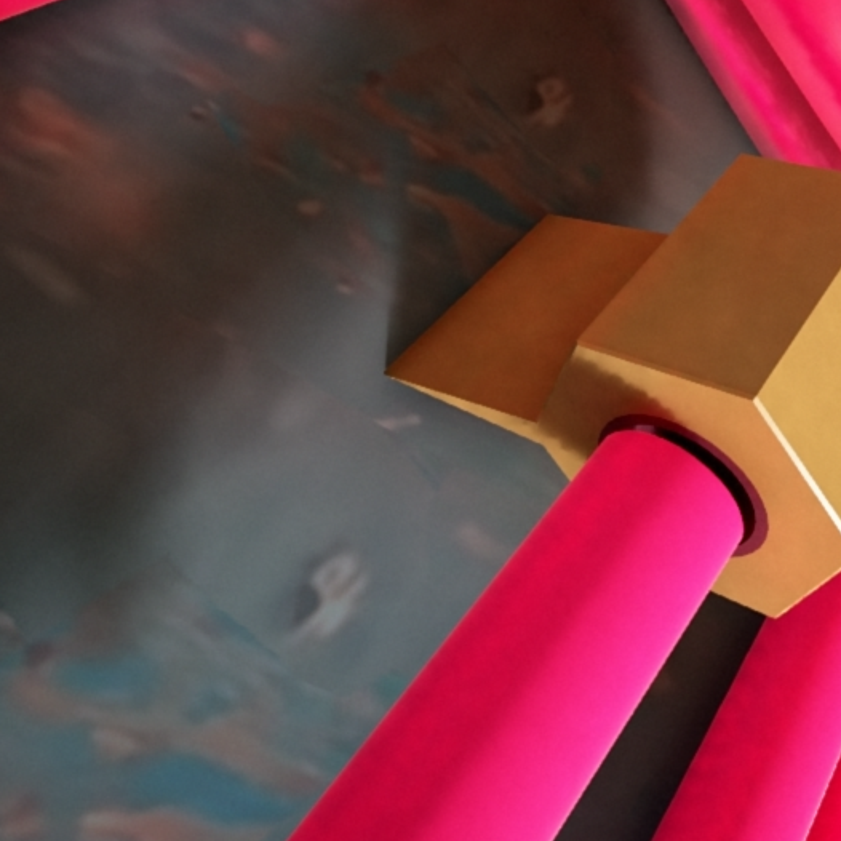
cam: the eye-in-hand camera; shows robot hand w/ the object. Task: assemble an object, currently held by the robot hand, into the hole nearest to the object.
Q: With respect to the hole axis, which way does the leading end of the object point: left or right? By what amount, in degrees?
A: Right, 1 degree

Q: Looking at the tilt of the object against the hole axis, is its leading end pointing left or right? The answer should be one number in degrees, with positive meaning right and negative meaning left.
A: 1

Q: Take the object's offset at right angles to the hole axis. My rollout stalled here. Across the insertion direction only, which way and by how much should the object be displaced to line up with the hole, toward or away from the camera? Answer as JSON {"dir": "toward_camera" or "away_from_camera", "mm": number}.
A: {"dir": "away_from_camera", "mm": 5.2}

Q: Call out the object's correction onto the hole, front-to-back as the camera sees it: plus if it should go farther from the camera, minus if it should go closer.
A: +5.2 mm

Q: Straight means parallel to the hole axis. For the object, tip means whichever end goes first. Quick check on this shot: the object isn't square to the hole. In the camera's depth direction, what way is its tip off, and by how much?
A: Toward the camera, 3°

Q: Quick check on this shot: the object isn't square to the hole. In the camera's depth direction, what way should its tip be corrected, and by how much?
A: Away from the camera, 3°

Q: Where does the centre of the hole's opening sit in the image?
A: (679, 487)

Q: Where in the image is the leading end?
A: (670, 490)

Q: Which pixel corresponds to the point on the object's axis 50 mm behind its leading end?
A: (466, 778)

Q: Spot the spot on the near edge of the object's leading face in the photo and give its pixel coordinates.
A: (694, 454)

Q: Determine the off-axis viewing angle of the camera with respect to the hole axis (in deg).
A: 58 degrees

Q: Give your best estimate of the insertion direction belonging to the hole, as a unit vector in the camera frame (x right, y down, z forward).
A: [0.54, -0.57, 0.63]

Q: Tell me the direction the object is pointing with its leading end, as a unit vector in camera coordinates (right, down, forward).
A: [0.56, -0.59, 0.58]

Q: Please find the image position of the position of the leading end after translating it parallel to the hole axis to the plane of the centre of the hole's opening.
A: (684, 469)

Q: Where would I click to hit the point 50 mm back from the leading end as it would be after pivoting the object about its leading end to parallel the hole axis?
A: (473, 778)
